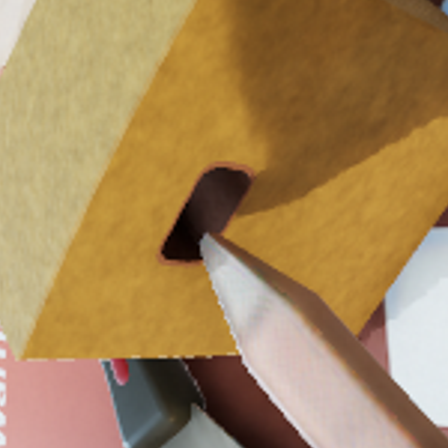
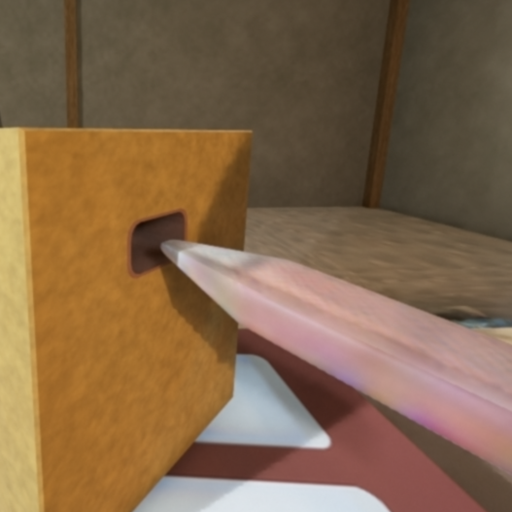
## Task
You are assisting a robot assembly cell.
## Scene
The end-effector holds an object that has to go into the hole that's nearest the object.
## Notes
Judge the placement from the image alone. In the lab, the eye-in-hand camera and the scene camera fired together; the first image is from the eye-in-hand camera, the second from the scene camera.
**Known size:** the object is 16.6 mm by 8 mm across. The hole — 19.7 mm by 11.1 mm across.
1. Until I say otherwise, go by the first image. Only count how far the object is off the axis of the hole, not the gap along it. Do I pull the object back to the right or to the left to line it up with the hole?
right
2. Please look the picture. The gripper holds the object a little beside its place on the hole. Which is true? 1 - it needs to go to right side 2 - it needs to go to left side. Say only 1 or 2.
1
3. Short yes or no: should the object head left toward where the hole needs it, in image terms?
No
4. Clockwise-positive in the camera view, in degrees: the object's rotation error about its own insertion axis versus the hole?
-2.0°
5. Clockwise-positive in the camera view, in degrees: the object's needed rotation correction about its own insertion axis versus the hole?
2.0°
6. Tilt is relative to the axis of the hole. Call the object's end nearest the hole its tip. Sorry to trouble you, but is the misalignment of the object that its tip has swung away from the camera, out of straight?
No
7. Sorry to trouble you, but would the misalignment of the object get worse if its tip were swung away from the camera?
No
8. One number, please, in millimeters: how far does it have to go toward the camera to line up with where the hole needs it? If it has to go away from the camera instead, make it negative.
+1 mm
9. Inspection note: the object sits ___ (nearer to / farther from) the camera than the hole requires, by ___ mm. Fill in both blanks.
Farther from, 1 mm
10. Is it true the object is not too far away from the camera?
No
